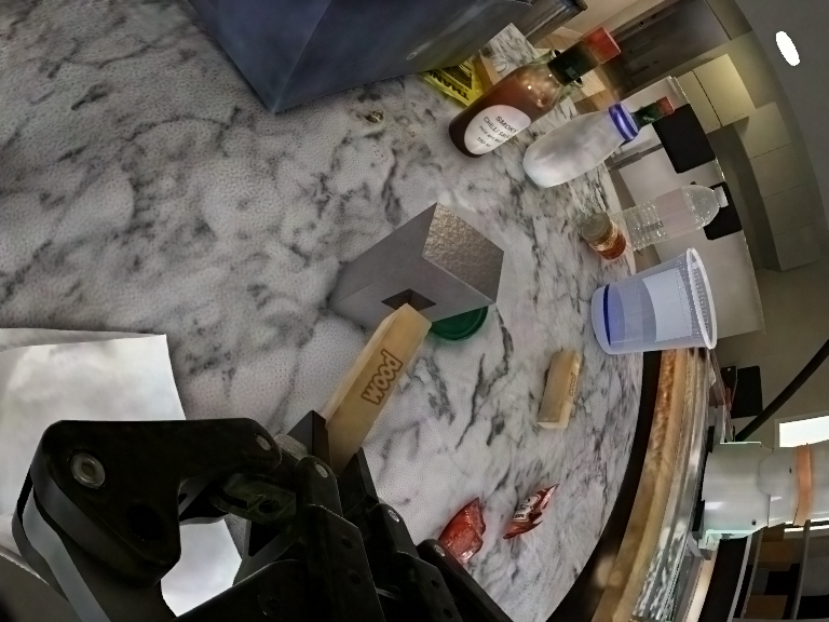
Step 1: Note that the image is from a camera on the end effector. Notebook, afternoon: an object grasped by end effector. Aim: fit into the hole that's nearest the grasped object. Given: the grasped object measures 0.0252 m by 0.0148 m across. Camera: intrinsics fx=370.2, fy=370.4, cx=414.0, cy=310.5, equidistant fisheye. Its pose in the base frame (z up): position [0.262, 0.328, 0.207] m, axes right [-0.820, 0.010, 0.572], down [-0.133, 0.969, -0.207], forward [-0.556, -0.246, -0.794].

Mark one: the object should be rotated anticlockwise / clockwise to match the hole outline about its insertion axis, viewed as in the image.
clockwise
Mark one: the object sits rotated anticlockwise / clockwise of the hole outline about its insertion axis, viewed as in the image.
anticlockwise
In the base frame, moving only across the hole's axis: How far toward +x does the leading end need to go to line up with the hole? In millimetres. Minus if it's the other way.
-5.1
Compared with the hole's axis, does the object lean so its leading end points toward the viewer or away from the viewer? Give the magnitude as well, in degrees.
away, 8.8°
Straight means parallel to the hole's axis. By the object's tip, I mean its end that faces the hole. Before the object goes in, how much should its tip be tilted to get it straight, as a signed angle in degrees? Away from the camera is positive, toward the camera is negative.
-8.8°
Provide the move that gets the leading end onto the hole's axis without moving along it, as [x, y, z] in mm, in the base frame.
[-5.1, 1.7, -14.2]
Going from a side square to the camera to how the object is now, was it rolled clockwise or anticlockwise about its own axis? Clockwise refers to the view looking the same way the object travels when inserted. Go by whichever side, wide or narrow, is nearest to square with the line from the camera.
clockwise
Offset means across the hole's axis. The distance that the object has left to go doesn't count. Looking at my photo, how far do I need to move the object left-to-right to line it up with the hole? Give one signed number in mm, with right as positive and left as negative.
-2.1 mm
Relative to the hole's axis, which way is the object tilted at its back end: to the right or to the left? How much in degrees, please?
left, 14.1°
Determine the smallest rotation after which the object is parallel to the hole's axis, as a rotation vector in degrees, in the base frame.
[-1, 0, 17]
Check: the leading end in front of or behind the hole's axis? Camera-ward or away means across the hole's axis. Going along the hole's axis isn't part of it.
in front
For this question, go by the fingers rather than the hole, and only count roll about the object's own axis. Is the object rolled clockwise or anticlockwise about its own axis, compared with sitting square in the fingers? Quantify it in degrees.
anticlockwise, 10.0°
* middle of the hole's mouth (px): [407, 302]
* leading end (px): [406, 321]
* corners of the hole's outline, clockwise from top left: [380, 301], [409, 288], [437, 304], [405, 315]
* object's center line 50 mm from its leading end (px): [348, 414]
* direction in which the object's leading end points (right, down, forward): [0.45, -0.72, 0.53]
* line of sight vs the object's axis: 60.0°
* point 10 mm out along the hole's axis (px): [402, 320]
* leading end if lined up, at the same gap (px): [399, 331]
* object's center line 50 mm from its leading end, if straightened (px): [376, 429]
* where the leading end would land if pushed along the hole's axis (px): [415, 291]
